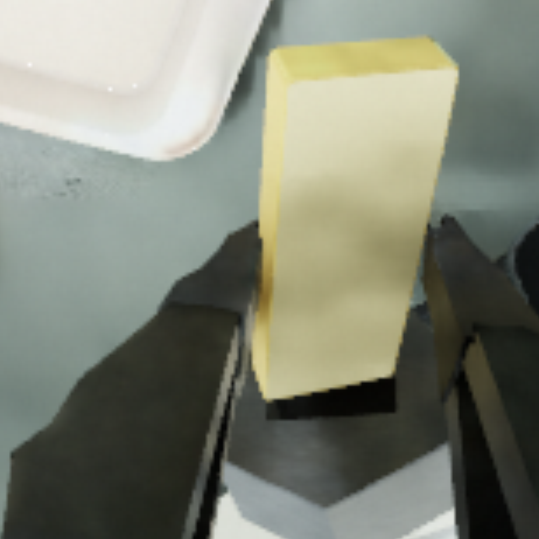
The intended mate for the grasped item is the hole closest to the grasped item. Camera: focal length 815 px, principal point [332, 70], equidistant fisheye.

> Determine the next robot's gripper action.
Tilt the grasped item's tail end 14 deg left and 5 deg farther from the camera, pivoting on its leading end. Turn it 20 deg clockwise, as seen from its tail end. Shift the grasped item 2.6 mm farther from the camera. Then slide it straight in.
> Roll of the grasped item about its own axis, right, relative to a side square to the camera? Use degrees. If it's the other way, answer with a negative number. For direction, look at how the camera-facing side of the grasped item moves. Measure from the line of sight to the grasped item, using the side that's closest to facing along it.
24
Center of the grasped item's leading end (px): [322, 371]
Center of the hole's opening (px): [331, 399]
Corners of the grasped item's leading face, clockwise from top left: [251, 366], [377, 342], [393, 376], [263, 402]
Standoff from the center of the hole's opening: 12.9 mm
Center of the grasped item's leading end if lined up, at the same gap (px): [322, 363]
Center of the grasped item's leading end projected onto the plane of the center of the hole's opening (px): [332, 407]
